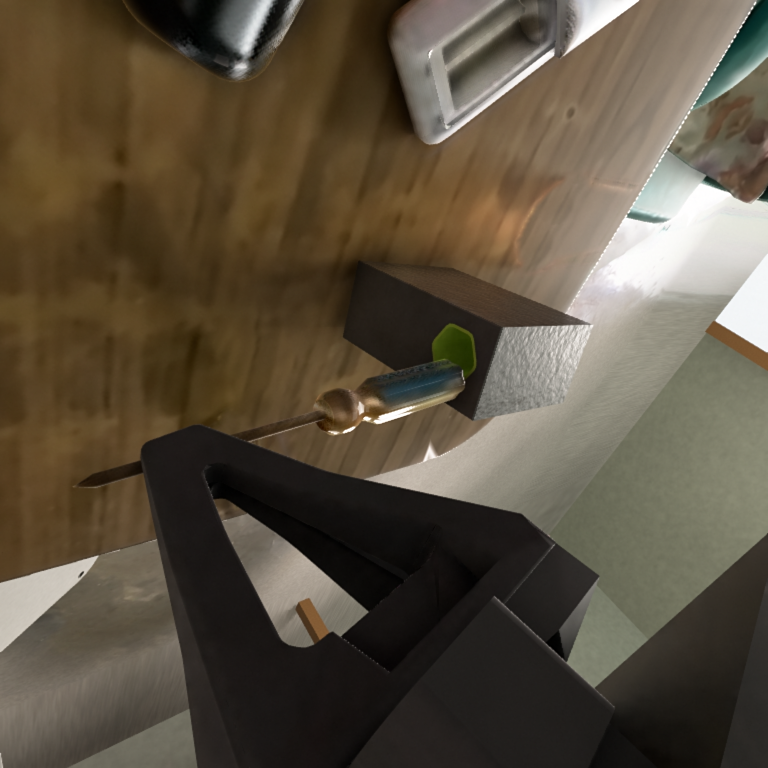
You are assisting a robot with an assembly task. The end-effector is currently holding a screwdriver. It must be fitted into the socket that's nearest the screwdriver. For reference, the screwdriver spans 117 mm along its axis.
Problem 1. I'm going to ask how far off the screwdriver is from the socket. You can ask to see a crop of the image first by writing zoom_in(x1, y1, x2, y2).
zoom_in(330, 290, 510, 470)
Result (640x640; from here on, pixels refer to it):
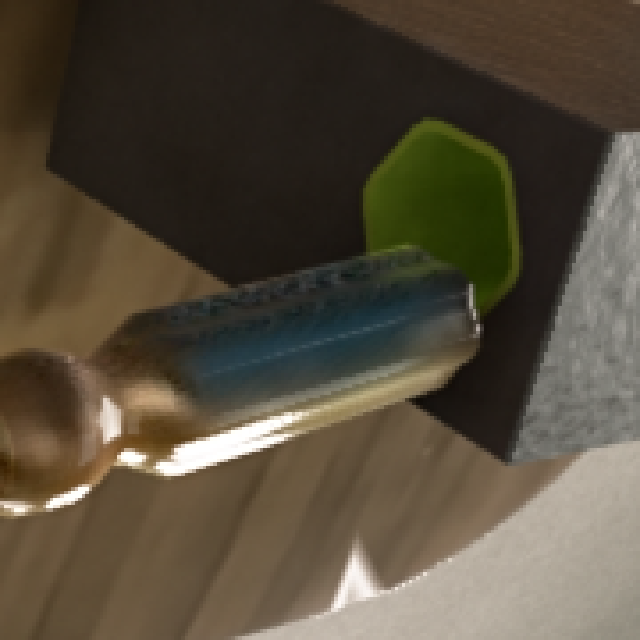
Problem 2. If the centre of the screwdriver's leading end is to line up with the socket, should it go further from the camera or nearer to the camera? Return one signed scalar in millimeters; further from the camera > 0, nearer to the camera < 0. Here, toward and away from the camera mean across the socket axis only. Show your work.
Leading end at [442, 310], socket at [438, 230]
Gap along the axis ≈ 2.0 mm
Pushed straight in, it lands at [456, 309]
Its miss has a component of 10.1 px nearer to the camera
Scale that way ≈ 7.91 px/mm
Offset = 10.1 / 7.91 = 1.3 mm
Answer: 1.3
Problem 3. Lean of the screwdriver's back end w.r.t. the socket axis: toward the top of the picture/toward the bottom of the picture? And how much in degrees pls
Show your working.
Leading end at [442, 310]
30 mm back along its center line: [218, 376]
If it were straight, that would be at [206, 338]
The difference has a component of 38.4 px toward the bottom of the picture
At about 11.82 px/mm, that's 38.4 / 11.82 = 3.2 mm
Its back end leans asin(3.2 / 30) = 6° that way, so its leading end points toward the top of the picture
Answer: down, 6°
